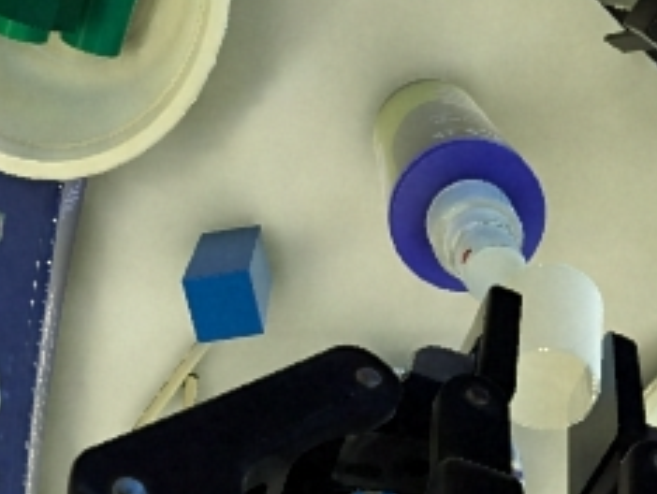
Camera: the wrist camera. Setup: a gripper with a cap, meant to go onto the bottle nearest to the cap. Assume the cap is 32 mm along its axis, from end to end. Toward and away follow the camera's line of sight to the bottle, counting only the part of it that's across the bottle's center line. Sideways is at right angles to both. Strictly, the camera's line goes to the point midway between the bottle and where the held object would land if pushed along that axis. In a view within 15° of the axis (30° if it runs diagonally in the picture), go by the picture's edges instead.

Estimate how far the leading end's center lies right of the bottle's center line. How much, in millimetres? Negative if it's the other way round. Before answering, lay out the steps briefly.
Leading end at (549,308), bottle at (496,276)
Gap along the axis ≈ 32.7 mm
Pushed straight on, it lands at (521,260)
Its miss has a component of 28.8 px right
Scale that way ≈ 3.78 px/mm
Offset = 28.8 / 3.78 = 7.6 mm
=> 7.6
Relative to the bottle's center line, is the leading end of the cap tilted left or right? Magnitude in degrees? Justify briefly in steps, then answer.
Leading end at (549,308)
30 mm back along its center line: (546,386)
If it were straight, that would be at (583,365)
The difference has a component of 42.4 px left
At about 4.98 px/mm, that's 42.4 / 4.98 = 8.5 mm
Its back end leans asin(8.5 / 30) = 16° that way, so its leading end points right
=> Right, 16°
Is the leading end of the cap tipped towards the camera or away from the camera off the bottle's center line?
Towards
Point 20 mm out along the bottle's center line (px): (510,304)
